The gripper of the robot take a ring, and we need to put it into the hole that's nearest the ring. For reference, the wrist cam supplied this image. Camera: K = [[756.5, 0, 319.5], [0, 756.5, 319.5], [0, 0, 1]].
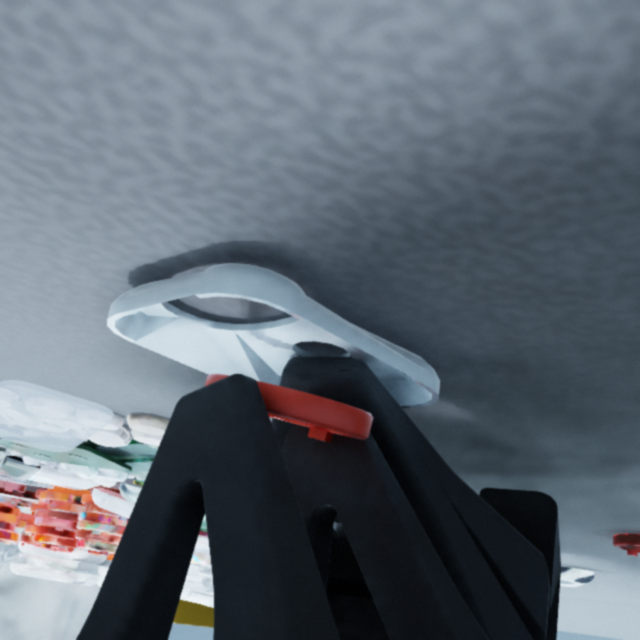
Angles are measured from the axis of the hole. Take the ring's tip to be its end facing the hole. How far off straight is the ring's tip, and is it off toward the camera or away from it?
12°, toward the camera
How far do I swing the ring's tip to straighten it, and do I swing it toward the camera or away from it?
12°, away from the camera
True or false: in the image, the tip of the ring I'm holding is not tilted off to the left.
True
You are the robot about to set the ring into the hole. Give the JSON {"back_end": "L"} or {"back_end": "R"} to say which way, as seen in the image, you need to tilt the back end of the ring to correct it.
{"back_end": "R"}
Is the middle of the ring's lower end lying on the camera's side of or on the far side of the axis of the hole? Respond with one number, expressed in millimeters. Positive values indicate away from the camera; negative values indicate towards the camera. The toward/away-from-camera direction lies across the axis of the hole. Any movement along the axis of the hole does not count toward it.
-5.1
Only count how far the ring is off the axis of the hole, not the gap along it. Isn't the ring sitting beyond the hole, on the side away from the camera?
No
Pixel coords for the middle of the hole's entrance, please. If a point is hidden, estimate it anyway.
(281, 362)
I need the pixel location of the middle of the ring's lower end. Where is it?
(289, 393)
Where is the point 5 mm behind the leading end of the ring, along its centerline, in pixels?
(280, 424)
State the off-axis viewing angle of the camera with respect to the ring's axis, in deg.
87
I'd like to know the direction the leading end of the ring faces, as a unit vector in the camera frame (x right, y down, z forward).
[0.26, -0.95, 0.16]
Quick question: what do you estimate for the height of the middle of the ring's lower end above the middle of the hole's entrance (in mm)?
6.4
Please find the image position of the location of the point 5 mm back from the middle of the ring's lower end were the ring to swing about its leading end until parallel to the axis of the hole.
(284, 424)
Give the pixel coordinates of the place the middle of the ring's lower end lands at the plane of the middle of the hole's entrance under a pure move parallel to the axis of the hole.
(295, 354)
